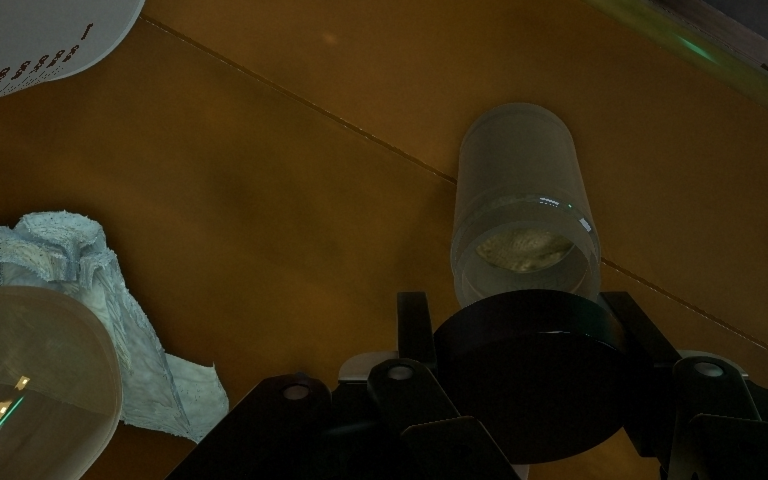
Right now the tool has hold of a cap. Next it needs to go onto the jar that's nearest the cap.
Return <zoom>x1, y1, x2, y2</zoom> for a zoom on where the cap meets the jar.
<zoom>300, 30, 750, 480</zoom>
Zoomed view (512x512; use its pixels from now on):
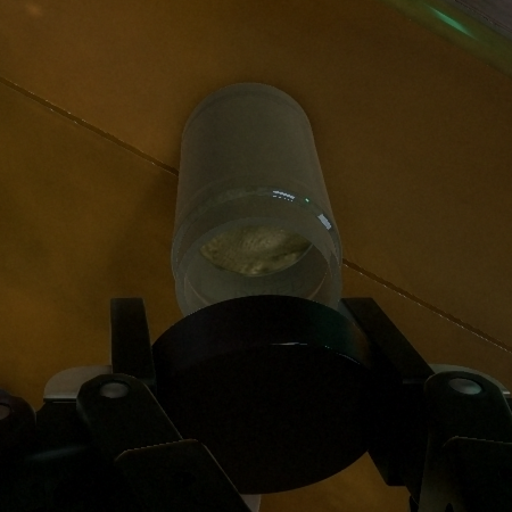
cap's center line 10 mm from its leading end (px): x=262, y=418
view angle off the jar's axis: 34 degrees
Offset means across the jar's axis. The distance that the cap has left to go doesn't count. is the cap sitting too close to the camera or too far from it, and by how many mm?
too close to the camera, 4.3 mm
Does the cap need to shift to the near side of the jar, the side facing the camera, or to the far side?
far
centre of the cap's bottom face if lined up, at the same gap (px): x=265, y=393
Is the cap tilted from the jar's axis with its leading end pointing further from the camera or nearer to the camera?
nearer
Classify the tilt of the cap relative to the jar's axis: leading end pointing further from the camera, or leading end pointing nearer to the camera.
nearer
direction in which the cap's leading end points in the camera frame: [0.00, -0.63, 0.77]
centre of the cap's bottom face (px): x=253, y=376
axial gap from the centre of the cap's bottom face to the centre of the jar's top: 36.7 mm
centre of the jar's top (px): x=257, y=288
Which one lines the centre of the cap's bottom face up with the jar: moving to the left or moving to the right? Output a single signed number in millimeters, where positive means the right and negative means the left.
2.1
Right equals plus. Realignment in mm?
2.1 mm
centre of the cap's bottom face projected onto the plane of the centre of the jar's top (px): x=247, y=273
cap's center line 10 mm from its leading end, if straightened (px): x=255, y=412
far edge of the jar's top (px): x=261, y=353
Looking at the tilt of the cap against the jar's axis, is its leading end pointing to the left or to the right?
left
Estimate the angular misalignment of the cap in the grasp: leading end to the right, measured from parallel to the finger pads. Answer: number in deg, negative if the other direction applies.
0
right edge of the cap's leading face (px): x=370, y=363
